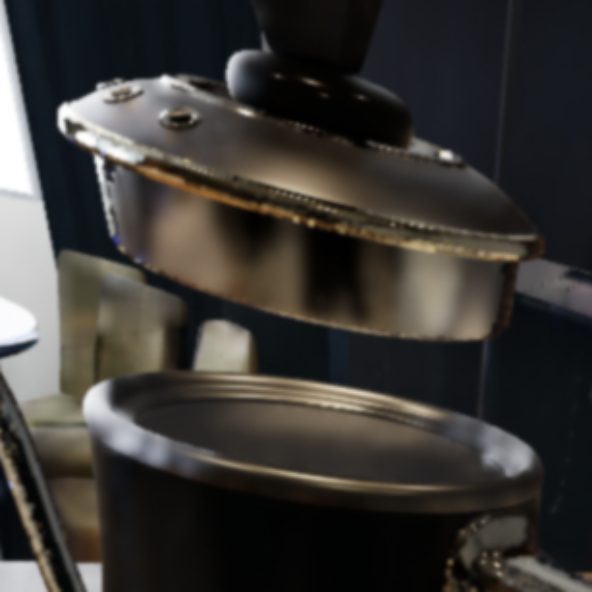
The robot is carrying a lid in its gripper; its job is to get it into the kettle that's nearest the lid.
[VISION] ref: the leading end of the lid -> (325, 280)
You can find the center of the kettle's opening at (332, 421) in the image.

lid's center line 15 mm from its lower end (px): (324, 176)
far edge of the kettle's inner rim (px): (331, 385)
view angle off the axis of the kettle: 79°
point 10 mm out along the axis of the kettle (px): (331, 366)
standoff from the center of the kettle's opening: 24 mm
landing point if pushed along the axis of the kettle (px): (328, 425)
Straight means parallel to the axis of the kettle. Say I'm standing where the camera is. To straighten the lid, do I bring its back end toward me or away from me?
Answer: Away
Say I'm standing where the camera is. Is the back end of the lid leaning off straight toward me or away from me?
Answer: Toward
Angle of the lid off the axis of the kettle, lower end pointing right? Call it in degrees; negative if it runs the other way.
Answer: -1
